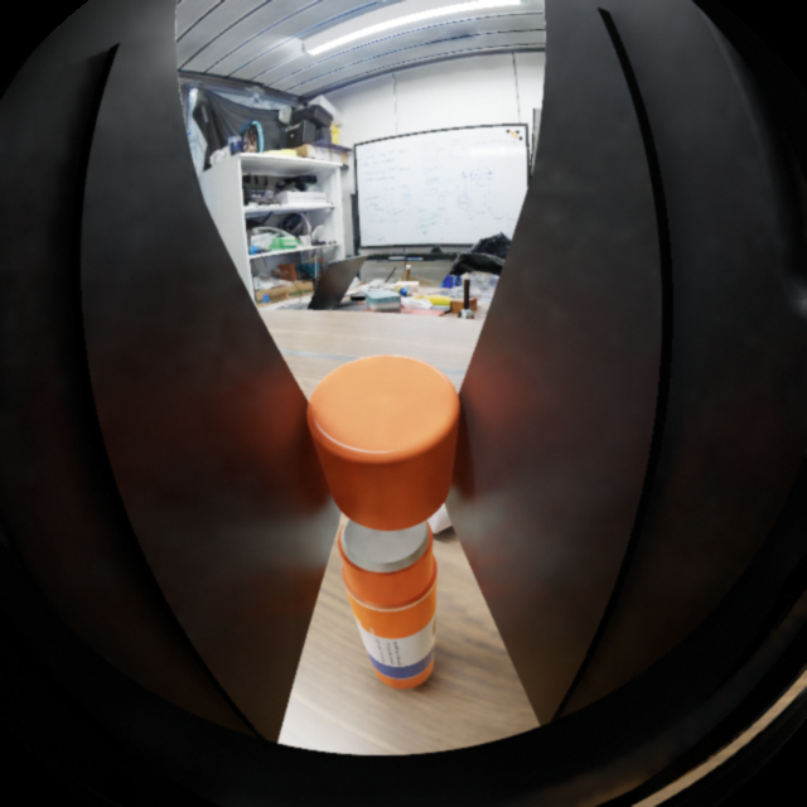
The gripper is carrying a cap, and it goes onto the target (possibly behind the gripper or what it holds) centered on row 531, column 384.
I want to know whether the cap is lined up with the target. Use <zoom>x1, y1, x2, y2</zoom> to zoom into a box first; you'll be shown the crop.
<zoom>230, 330, 540, 640</zoom>
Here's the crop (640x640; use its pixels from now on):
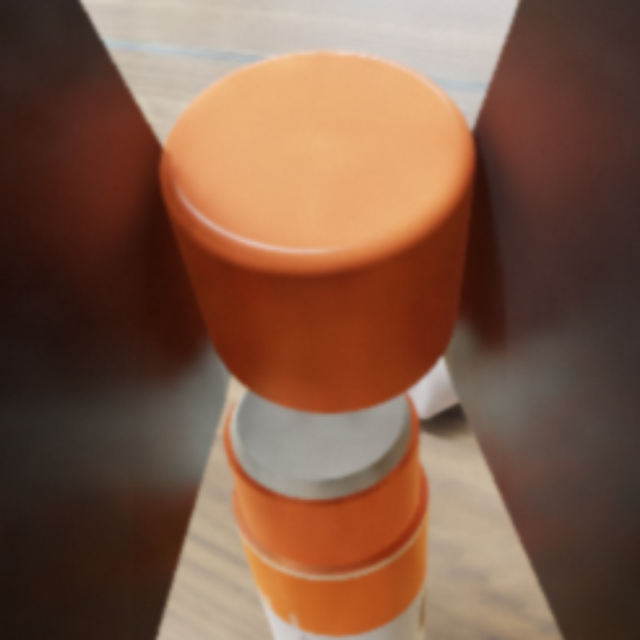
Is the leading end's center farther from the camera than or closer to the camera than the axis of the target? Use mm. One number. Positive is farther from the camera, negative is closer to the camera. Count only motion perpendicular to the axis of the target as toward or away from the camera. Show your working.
Leading end at (331,301), target at (319,414)
Gap along the axis ≈ 17.8 mm
Pushed straight on, it lands at (342,411)
Its miss has a component of 0.6 px farther from the camera
Scale that way ≈ 5.9 px/mm
Offset = 0.6 / 5.9 = 0.1 mm
Final answer: 0.1
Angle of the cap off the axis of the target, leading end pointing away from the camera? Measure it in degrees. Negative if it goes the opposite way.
16
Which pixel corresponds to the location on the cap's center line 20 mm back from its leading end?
(318,171)
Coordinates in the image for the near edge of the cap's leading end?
(345,413)
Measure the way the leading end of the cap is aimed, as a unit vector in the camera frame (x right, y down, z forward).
[0.03, 0.72, 0.69]
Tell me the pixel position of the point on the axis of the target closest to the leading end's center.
(305,304)
